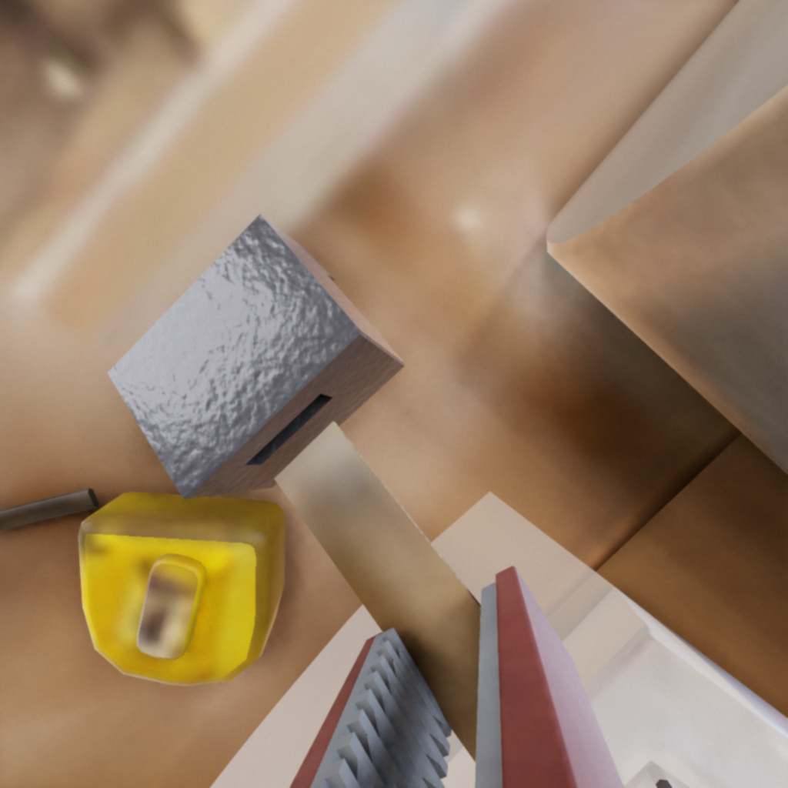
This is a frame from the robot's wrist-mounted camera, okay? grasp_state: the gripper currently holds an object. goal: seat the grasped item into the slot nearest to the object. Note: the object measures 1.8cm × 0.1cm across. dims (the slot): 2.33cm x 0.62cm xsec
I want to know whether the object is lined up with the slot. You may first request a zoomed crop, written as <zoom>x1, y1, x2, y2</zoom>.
<zoom>140, 270, 620, 750</zoom>
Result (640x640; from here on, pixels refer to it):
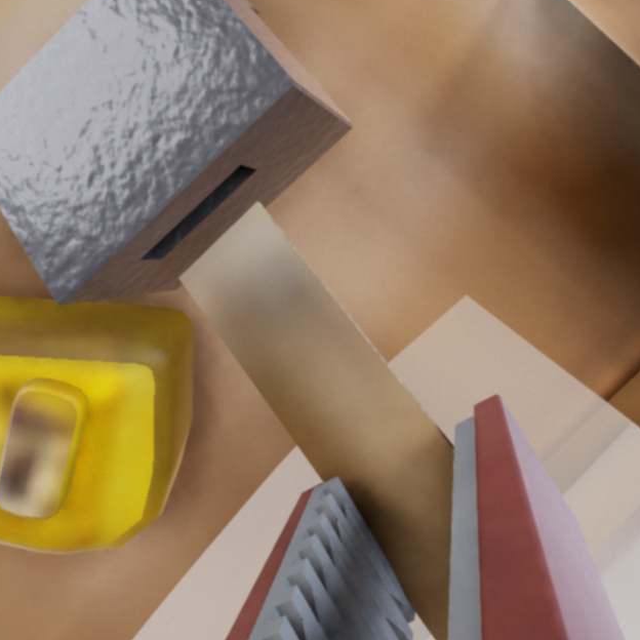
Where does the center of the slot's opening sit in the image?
(199, 214)
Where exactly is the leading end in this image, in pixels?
(218, 240)
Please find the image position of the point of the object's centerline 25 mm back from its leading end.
(317, 371)
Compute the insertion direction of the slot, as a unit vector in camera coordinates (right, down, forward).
[-0.62, -0.73, 0.29]
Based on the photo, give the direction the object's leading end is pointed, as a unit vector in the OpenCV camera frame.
[-0.63, -0.73, 0.28]
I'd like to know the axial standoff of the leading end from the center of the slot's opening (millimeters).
6.9
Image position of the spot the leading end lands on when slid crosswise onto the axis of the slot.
(222, 246)
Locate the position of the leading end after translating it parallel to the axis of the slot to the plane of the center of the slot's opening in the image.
(194, 207)
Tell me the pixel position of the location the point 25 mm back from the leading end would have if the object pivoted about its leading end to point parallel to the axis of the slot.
(315, 373)
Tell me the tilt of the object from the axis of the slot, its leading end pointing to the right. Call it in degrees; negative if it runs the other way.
-1
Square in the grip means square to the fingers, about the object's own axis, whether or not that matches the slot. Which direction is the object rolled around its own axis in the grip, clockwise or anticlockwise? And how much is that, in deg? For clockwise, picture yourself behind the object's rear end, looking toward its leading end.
1° anticlockwise
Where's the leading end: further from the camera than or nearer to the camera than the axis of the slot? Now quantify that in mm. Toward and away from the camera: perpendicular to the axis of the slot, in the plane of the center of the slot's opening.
3.6 mm nearer
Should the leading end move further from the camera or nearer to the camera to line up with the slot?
Further
